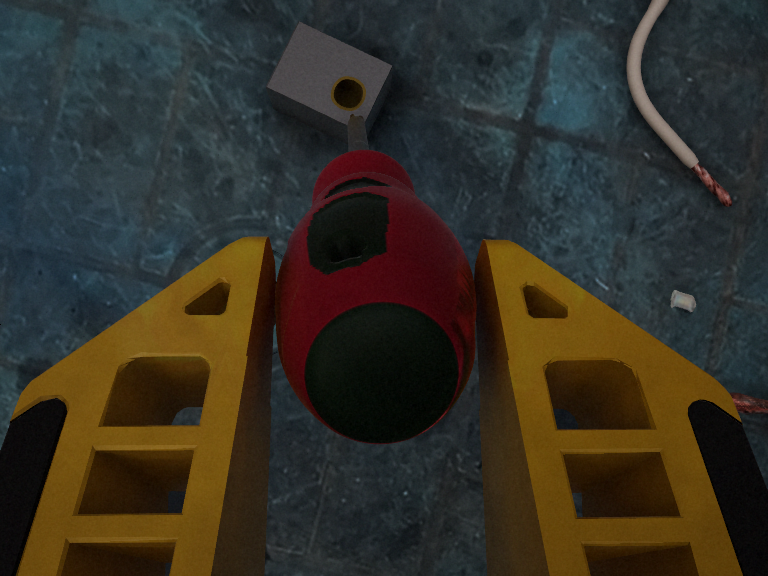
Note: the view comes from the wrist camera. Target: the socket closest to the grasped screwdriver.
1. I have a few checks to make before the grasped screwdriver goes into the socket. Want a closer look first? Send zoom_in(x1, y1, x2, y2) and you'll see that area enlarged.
zoom_in(310, 60, 430, 180)
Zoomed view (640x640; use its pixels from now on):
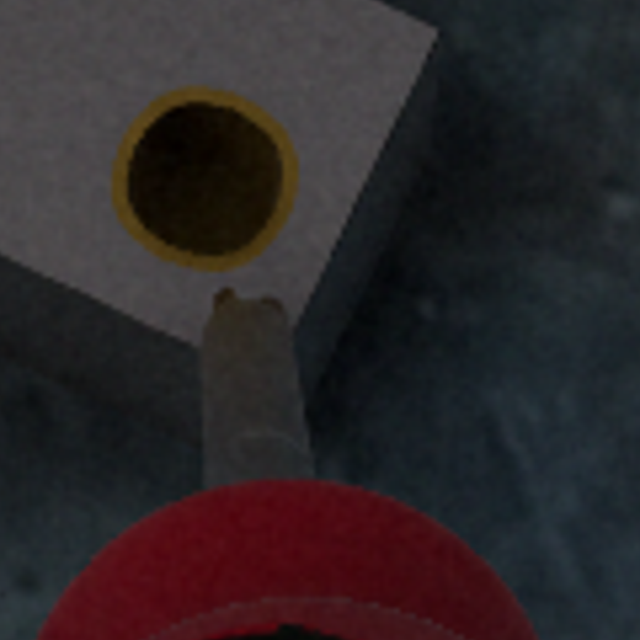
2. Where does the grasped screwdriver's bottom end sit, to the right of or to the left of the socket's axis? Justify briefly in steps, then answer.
Lower end at (242,315), socket at (204,179)
Gap along the axis ≈ 1.7 mm
Pushed straight in, it lands at (242,321)
Its miss has a component of 33.9 px to the right
Scale that way ≈ 15.0 px/mm
Offset = 33.9 / 15.0 = 2.3 mm
=> right
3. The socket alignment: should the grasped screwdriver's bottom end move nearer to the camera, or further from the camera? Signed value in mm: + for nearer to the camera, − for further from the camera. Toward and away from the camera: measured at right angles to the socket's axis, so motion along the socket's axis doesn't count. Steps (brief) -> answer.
Lower end at (242,315), socket at (204,179)
Gap along the axis ≈ 1.7 mm
Pushed straight in, it lands at (242,321)
Its miss has a component of 143.5 px nearer to the camera
Scale that way ≈ 14.75 px/mm
Offset = 143.5 / 14.75 = 9.7 mm
=> -9.7
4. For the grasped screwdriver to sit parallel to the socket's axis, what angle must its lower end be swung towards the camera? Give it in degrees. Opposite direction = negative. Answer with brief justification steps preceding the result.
Lower end at (242,315)
50 mm back along its center line: (255,439)
If it were straight, that would be at (239,81)
The difference has a component of 339.3 px nearer to the camera
At about 17.64 px/mm, that's 339.3 / 17.64 = 19.2 mm
Its top leans asin(19.2 / 50) = 23° that way, so its lower end points further from the camera
=> 23
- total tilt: 23 degrees
